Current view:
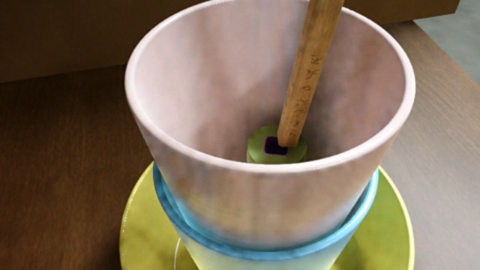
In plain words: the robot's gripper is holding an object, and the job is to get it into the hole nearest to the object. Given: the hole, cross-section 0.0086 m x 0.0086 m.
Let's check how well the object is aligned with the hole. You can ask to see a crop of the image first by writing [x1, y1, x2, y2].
[210, 70, 310, 170]
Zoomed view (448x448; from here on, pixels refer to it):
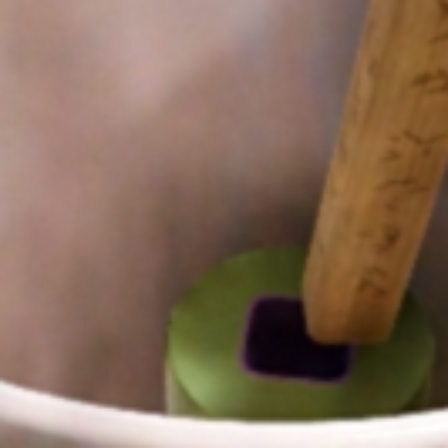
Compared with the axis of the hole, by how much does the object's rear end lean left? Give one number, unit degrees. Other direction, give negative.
-6
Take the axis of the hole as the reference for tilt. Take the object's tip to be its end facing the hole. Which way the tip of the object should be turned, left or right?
It should be turned to the right.
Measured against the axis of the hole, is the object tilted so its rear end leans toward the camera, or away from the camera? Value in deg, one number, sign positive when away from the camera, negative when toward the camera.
-9
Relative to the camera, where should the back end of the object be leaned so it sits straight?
Away from the camera
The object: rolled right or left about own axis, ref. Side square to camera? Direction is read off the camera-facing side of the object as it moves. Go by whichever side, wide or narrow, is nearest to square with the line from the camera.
Right
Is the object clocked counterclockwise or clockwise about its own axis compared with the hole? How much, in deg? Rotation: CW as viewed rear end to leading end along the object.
Counterclockwise, 14°
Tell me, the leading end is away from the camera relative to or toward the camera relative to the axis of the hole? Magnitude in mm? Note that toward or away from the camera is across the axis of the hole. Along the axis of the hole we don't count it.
Away, 2 mm
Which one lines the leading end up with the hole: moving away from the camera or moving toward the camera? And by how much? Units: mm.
Toward, 2 mm
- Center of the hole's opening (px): (299, 338)
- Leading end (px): (344, 311)
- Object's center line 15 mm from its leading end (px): (375, 206)
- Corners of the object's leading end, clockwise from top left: (298, 277), (380, 275), (392, 346), (308, 348)
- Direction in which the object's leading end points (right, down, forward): [-0.05, 0.55, 0.84]
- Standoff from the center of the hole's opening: 1 mm
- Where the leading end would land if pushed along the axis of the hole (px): (343, 323)
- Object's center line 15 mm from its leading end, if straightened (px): (355, 180)
